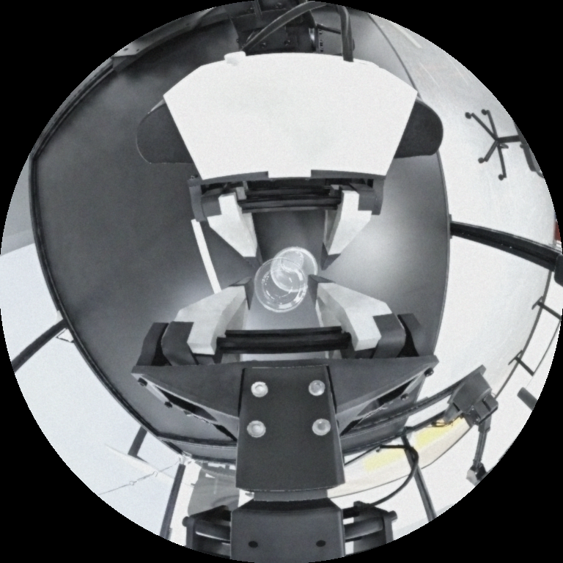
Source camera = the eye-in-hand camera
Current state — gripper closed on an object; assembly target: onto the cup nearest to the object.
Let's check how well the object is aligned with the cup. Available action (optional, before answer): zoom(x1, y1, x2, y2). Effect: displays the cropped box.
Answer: zoom(220, 180, 370, 330)
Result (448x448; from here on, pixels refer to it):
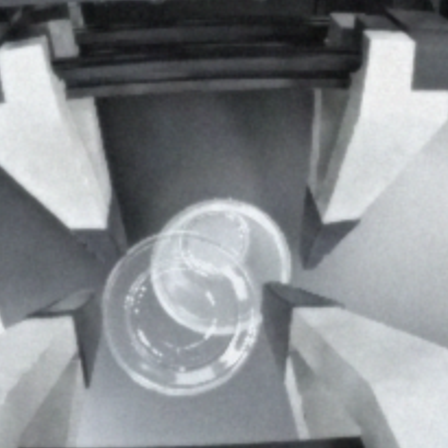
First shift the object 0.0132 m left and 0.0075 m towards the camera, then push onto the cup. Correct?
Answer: No. That move goes the wrong way. Tilt the object's back end 18 degrees away from the camera, pivoting on its leading end. Shift the object 0.0132 m right and 0.0075 m towards the camera. Then guide it straight on.
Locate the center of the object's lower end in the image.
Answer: (181, 313)
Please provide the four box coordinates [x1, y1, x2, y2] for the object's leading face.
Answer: [101, 231, 261, 394]
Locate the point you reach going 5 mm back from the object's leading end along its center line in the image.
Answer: (181, 314)
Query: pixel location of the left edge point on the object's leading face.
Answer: (100, 322)
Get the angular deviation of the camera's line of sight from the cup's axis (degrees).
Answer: 18
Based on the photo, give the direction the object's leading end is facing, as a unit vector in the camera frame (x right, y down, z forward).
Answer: [0.00, -0.03, 1.00]
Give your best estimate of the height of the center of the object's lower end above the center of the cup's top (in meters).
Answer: 0.0133
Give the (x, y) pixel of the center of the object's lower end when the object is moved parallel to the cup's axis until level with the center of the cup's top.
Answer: (181, 297)
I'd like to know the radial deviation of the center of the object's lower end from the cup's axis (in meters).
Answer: 0.0152
